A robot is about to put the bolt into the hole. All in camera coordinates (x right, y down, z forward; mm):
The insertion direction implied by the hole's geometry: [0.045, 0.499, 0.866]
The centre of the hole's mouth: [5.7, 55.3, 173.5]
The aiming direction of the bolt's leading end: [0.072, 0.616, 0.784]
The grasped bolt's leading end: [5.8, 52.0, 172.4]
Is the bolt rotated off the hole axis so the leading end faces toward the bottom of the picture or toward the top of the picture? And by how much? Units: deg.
down, 8 degrees
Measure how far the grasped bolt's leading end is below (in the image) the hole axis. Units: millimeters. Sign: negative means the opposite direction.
-2.4
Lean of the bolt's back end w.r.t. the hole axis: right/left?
left
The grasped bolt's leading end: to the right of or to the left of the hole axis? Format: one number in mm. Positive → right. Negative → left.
0.1
